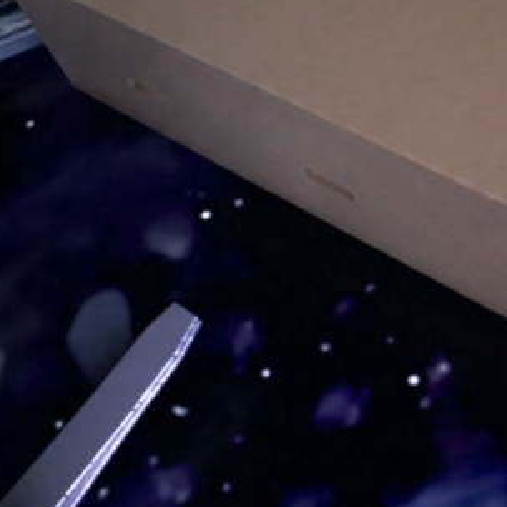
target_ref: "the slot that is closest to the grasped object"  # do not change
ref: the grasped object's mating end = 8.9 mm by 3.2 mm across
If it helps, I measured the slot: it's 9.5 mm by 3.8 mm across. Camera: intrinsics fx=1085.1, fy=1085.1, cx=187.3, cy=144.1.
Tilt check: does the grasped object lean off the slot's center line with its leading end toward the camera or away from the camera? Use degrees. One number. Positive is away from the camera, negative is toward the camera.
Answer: -4

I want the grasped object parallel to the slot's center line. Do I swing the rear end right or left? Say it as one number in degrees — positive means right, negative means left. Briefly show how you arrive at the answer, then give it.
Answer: Leading end at x=188, y=312
30 mm back along its center line: x=70, y=464
If it were straight, that would be at x=72, y=467
The difference has a component of 3.8 px left
At about 6.46 px/mm, that's 3.8 / 6.46 = 0.6 mm
Its rear end leans asin(0.6 / 30) = 1° that way, so its leading end points right
=> 1

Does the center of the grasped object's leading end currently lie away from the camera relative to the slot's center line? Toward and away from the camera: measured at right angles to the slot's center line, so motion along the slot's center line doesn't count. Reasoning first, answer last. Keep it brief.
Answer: Leading end at x=188, y=312, slot at x=329, y=184
Gap along the axis ≈ 30.0 mm
Pushed straight in, it lands at x=293, y=170
Its miss has a component of 9.9 px away from the camera
Scale that way ≈ 1.88 px/mm
Offset = 9.9 / 1.88 = 5.3 mm
=> Yes
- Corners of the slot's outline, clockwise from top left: x=303, y=166, x=351, y=191, x=355, y=202, x=308, y=178
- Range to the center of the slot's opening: 18.0 cm
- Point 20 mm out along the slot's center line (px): x=259, y=281
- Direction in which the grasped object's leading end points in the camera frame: [0.61, -0.77, 0.20]
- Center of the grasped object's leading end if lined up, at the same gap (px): x=222, y=331
